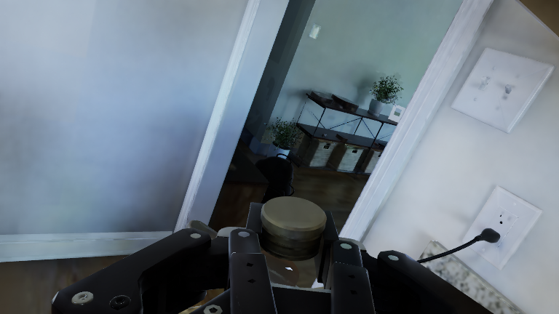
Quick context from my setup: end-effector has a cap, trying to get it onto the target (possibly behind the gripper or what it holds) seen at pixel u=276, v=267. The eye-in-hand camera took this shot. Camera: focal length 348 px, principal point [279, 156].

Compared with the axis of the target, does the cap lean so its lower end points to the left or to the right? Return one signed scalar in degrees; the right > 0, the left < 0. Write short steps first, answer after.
Lower end at [289, 241]
10 mm back along its center line: [292, 223]
If it were straight, that would be at [297, 224]
The difference has a component of 4.9 px to the left
At about 2.11 px/mm, that's 4.9 / 2.11 = 2.3 mm
Its top leans asin(2.3 / 10) = 13° that way, so its lower end points to the right
Answer: +13
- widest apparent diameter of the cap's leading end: 64 px
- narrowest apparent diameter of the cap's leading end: 36 px
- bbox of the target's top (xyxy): [253, 250, 299, 286]
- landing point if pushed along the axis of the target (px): [277, 266]
